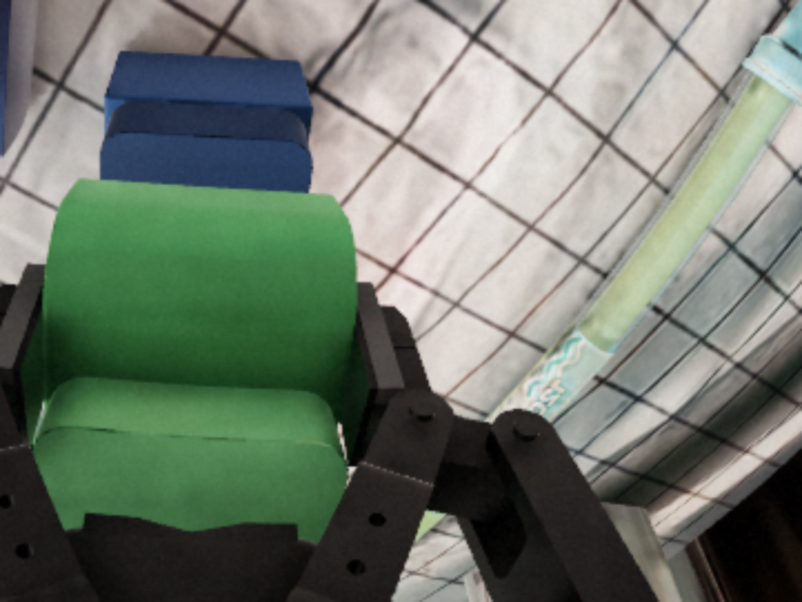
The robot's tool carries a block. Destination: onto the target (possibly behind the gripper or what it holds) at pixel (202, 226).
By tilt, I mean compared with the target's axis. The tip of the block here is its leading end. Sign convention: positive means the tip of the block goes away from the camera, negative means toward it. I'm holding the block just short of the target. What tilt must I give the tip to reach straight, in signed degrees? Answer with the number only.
-18
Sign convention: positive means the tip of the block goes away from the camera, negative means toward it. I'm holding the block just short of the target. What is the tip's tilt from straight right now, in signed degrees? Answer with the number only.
18
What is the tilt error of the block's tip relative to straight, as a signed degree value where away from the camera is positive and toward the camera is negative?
+18°
